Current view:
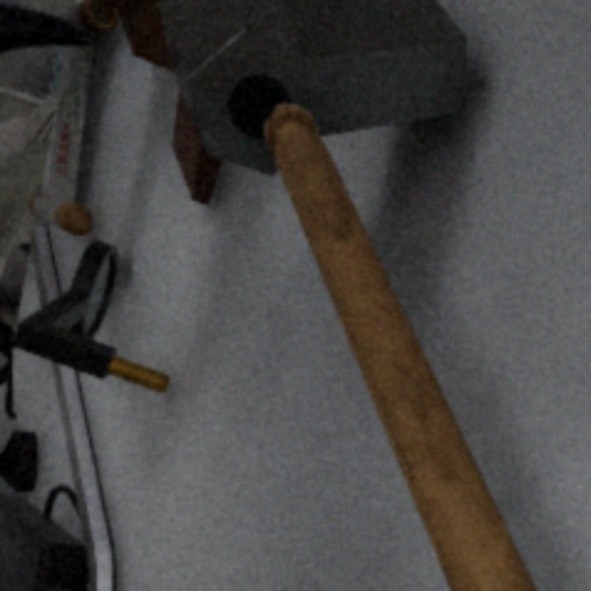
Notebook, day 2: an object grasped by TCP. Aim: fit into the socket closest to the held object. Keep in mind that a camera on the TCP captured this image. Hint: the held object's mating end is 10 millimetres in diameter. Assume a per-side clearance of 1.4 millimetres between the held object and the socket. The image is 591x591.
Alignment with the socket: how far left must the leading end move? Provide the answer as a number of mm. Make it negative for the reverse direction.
3.5
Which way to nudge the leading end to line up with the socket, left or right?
left
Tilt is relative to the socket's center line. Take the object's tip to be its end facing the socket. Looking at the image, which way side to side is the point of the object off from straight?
Right
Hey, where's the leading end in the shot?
x=284, y=117
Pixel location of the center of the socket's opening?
x=260, y=108
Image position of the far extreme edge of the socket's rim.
x=274, y=136
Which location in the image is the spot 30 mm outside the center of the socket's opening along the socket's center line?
x=298, y=186
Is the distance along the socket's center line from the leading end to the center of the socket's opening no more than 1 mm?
no
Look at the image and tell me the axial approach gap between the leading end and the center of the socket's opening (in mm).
9.3 mm
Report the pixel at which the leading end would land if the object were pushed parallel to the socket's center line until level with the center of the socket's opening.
x=273, y=95
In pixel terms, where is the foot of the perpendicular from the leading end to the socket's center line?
x=271, y=130
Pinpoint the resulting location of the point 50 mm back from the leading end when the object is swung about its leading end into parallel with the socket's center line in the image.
x=359, y=265
